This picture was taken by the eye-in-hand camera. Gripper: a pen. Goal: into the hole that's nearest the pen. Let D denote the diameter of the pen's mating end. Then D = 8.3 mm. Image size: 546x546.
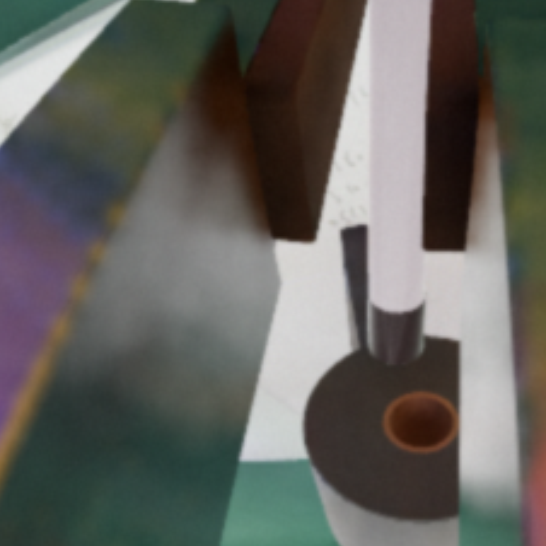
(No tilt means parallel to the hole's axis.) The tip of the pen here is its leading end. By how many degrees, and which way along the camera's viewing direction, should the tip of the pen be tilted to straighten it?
13° away from the camera
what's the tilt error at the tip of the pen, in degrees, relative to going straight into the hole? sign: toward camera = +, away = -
+13°
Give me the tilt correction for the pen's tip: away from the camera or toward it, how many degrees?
Away from the camera, 13°
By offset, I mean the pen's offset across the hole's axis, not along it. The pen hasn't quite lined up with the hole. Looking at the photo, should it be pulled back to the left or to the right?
It should be pulled back to the right.
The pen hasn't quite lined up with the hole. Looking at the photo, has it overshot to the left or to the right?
It has overshot to the left.
